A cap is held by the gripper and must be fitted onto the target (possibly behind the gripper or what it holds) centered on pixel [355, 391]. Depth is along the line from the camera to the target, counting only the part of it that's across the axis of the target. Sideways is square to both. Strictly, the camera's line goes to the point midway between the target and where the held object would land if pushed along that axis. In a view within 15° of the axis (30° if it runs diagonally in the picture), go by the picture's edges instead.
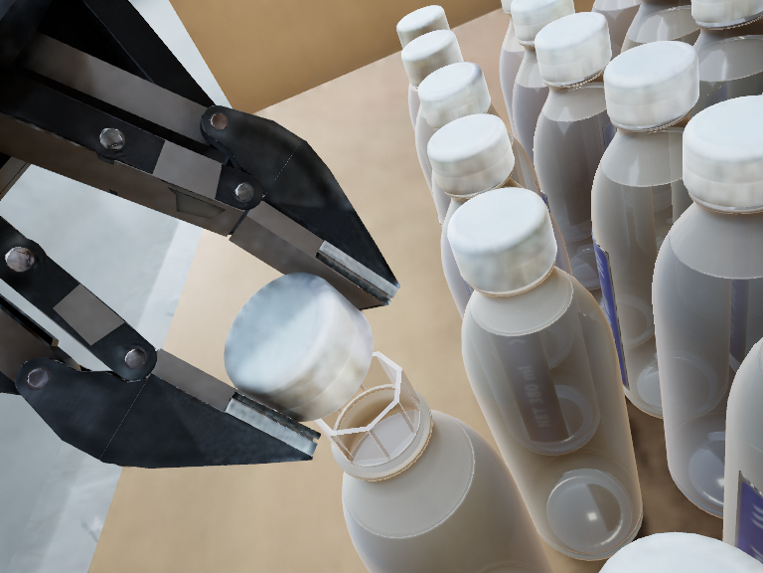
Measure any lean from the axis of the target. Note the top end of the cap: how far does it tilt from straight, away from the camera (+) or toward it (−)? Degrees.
-6°

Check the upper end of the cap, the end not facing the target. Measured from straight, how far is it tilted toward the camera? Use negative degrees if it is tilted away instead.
6°

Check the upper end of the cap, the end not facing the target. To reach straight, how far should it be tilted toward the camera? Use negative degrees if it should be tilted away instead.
-6°

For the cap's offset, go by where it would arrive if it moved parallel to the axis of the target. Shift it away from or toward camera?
Toward

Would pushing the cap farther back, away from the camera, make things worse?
Yes

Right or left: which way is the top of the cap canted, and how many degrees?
Left, 12 degrees

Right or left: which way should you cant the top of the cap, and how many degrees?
Right, 12 degrees

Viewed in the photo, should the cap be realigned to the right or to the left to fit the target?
Right

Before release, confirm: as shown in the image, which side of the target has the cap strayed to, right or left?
Left

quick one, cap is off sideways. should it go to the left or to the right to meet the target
to the right
